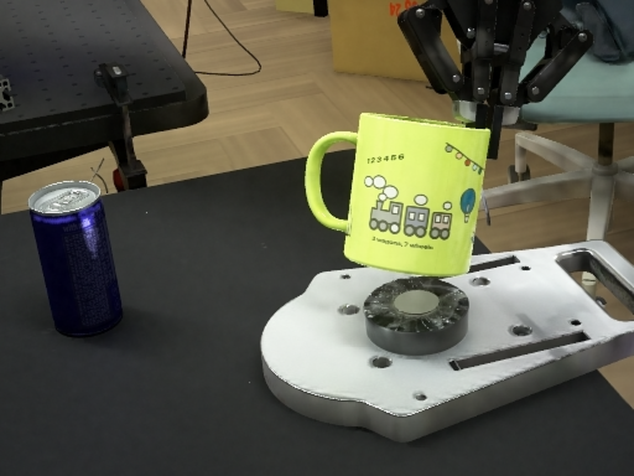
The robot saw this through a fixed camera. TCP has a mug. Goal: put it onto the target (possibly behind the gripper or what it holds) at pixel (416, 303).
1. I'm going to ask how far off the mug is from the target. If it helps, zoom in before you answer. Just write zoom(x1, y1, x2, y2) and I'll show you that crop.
zoom(220, 0, 590, 370)
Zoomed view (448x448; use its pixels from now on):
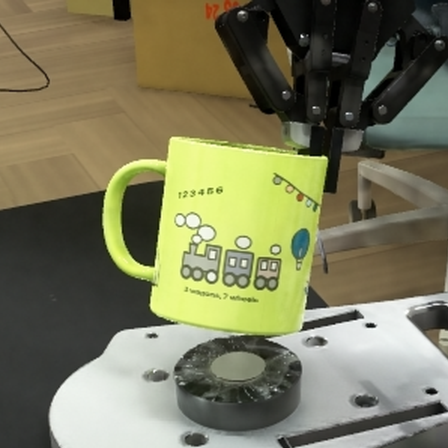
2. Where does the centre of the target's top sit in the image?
(237, 367)
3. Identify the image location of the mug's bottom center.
(225, 319)
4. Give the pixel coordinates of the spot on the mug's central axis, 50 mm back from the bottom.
(237, 230)
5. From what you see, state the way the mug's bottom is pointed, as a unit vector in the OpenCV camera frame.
[-0.12, 0.98, 0.15]
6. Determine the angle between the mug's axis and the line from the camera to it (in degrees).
81 degrees
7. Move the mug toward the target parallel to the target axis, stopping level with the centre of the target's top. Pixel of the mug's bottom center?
(227, 365)
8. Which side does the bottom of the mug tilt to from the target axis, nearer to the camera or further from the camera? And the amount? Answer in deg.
Nearer, 21 degrees
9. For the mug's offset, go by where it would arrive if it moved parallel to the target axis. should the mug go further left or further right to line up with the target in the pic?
further right
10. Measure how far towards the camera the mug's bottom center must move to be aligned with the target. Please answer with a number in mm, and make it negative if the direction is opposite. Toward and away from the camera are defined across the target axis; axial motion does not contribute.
2
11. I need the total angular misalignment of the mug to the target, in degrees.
23 degrees
